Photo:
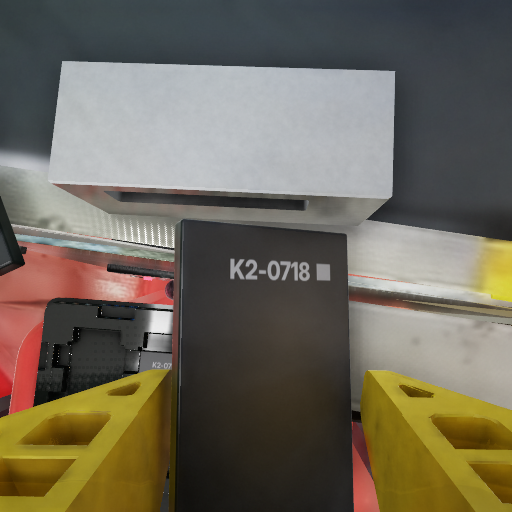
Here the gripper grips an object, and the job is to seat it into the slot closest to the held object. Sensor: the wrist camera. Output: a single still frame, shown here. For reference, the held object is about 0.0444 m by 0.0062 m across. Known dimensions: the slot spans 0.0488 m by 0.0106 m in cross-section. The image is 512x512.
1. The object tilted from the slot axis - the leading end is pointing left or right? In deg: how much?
left, 3°

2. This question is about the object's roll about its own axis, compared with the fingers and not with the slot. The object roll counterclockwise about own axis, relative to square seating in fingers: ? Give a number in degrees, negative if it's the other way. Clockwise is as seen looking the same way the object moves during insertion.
-28

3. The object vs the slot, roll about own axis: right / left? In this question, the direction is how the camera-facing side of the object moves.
right
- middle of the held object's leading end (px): (267, 228)
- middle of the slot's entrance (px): (208, 201)
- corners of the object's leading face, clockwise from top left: (174, 222), (181, 217), (348, 233), (333, 236)
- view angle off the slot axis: 76°
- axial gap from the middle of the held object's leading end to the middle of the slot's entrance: 5.9 mm
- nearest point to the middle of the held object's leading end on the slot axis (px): (206, 224)
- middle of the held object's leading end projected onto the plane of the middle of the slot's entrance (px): (269, 204)
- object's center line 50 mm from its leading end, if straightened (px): (255, 442)
